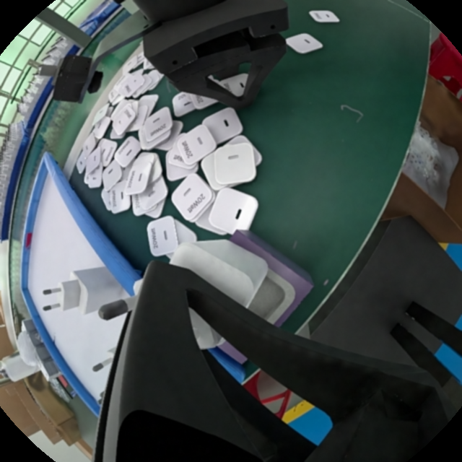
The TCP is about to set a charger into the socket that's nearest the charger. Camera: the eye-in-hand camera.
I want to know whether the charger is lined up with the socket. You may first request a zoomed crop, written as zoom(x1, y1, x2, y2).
zoom(130, 180, 320, 370)
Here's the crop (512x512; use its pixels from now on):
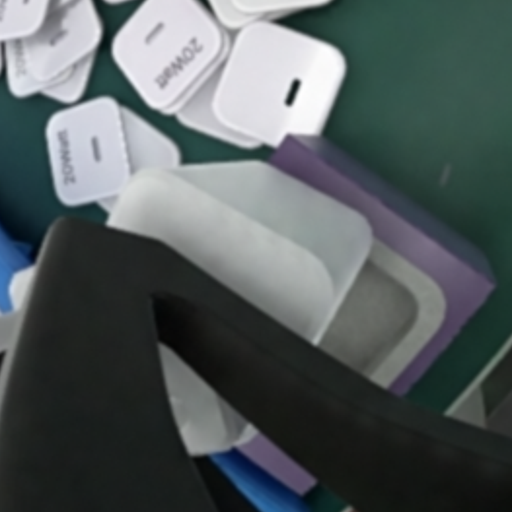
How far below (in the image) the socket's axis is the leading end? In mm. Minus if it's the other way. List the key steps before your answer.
Leading end at (276, 256), socket at (315, 318)
Gap along the axis ≈ 2.0 mm
Pushed straight in, it lands at (279, 254)
Its miss has a component of 61.6 px up in the image
Scale that way ≈ 4.47 px/mm
Offset = 61.6 / 4.47 = 13.8 mm
So: -13.8
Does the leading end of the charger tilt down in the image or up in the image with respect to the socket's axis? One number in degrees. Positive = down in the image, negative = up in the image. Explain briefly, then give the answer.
Leading end at (276, 256)
20 mm back along its center line: (244, 277)
If it were straight, that would be at (243, 278)
The difference has a component of 0.5 px up in the image
At about 5.48 px/mm, that's 0.5 / 5.48 = 0.1 mm
Its back end leans asin(0.1 / 20) = 0° that way
So: 0
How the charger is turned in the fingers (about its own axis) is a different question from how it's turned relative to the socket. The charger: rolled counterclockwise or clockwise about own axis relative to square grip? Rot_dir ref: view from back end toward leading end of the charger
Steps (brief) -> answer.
Across its leading end, its midline runs from (211, 218) to (345, 294)
Square in the fingers, that would run from (216, 210) to (340, 302)
So it's rolled about 7° counterclockwise
So: counterclockwise
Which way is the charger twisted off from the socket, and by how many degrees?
Counterclockwise, 8°
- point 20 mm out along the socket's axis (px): (290, 351)
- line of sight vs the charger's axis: 20°
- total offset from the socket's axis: 15.9 mm
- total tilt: 0°
